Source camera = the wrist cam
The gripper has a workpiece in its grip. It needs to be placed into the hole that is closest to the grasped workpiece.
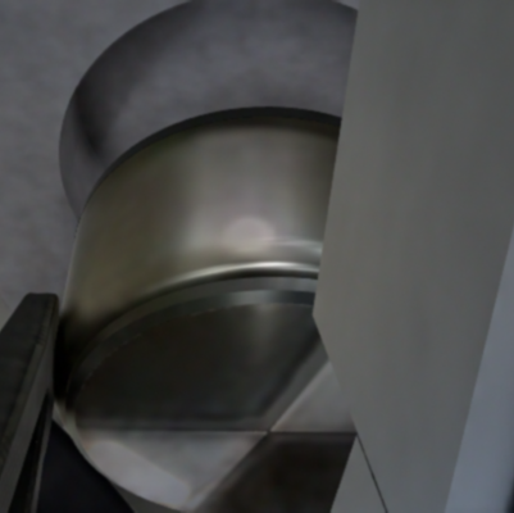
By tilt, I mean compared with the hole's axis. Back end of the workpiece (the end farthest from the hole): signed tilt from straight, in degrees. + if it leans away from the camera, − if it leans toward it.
2°
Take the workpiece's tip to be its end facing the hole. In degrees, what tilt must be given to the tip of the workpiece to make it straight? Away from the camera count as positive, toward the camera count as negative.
+2°
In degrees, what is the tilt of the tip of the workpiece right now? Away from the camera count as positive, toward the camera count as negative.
-2°
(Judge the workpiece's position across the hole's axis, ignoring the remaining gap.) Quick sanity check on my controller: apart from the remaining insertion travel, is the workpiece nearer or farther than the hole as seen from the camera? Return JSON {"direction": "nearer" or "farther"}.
{"direction": "farther"}
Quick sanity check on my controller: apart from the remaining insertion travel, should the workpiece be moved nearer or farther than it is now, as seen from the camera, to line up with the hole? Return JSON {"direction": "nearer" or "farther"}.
{"direction": "nearer"}
